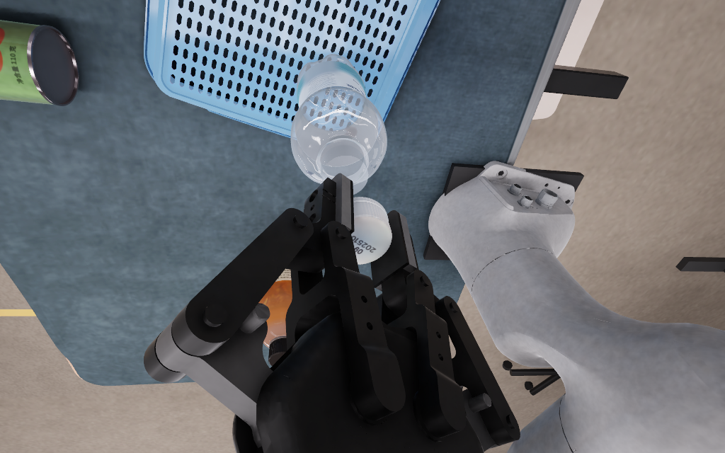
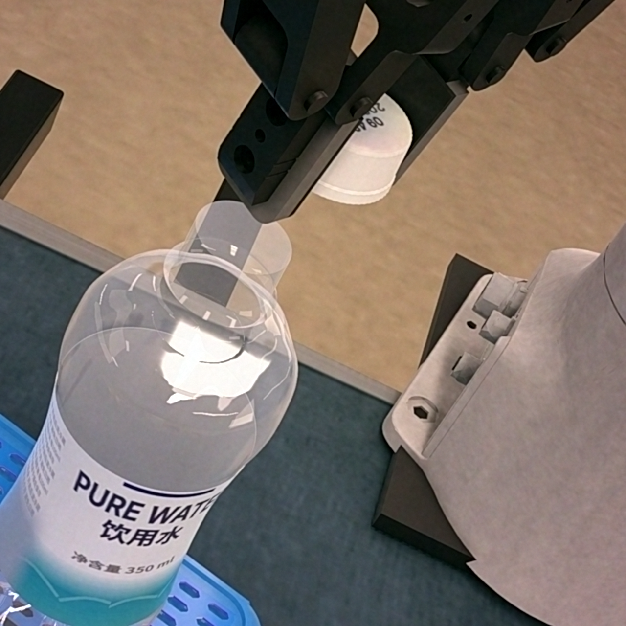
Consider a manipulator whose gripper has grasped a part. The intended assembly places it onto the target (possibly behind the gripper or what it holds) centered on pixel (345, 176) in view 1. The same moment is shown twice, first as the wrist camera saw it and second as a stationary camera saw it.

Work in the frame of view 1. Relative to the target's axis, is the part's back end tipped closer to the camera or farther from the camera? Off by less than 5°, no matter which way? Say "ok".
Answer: ok
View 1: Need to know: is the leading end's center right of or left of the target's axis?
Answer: right
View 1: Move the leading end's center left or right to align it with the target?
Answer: left
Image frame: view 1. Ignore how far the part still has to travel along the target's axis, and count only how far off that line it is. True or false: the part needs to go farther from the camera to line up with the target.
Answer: False
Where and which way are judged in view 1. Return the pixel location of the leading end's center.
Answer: (357, 223)
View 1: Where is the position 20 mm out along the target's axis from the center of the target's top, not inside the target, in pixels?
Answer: (348, 196)
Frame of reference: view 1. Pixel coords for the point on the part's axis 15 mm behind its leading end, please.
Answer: (361, 242)
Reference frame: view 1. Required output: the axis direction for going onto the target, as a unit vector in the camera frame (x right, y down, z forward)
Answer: [-0.12, -0.60, 0.79]
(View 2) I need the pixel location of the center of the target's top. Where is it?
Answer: (244, 236)
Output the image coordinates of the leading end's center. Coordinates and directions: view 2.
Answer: (330, 160)
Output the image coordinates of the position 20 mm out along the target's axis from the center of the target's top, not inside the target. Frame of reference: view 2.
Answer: (274, 177)
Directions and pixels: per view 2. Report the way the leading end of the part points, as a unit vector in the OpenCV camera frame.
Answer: [-0.37, 0.69, 0.62]
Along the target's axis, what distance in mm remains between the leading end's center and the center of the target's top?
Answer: 28.2 mm
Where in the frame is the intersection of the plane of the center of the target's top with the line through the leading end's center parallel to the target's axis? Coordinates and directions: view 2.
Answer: (285, 244)
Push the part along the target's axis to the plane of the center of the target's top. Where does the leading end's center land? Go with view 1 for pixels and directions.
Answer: (351, 193)
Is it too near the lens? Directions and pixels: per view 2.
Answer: No
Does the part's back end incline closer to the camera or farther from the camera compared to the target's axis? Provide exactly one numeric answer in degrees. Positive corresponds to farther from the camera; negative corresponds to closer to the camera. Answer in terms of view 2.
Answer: 1
